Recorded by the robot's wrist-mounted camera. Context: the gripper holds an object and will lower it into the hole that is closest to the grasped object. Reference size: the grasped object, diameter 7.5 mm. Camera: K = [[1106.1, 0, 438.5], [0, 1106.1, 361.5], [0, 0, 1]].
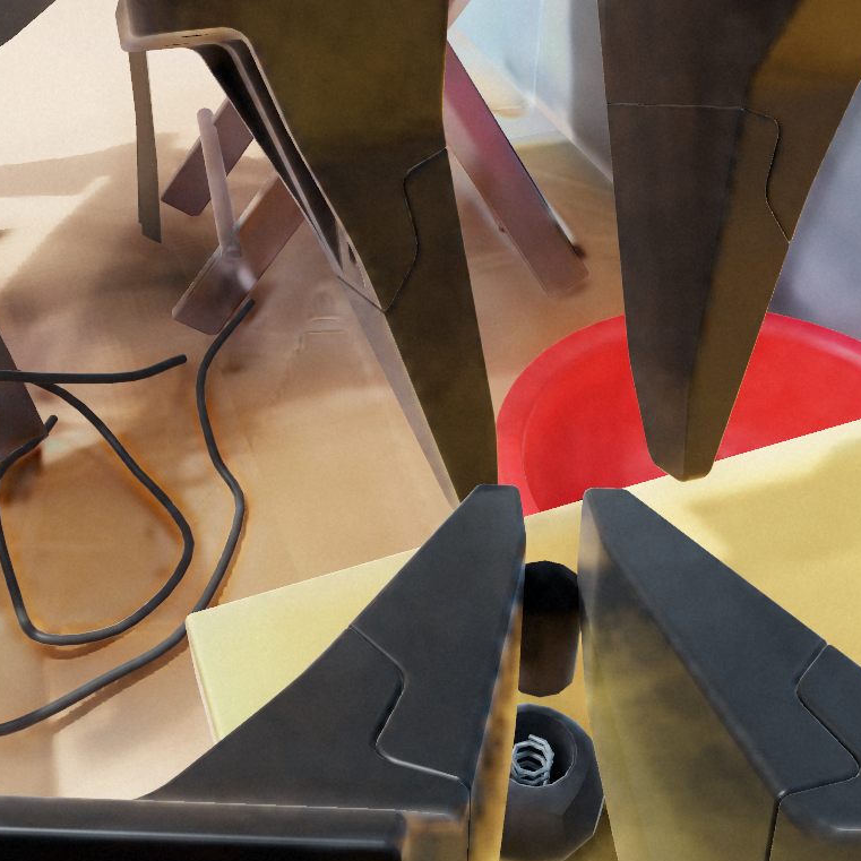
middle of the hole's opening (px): (533, 747)
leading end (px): (538, 669)
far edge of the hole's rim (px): (536, 712)
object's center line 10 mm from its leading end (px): (544, 603)
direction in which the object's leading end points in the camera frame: [-0.01, 0.82, 0.57]
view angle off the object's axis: 40°
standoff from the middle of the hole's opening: 13.7 mm
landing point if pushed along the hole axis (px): (530, 744)
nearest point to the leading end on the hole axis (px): (541, 673)

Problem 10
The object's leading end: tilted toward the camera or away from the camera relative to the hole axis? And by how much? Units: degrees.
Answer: toward, 4°

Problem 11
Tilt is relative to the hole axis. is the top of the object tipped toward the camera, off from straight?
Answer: no
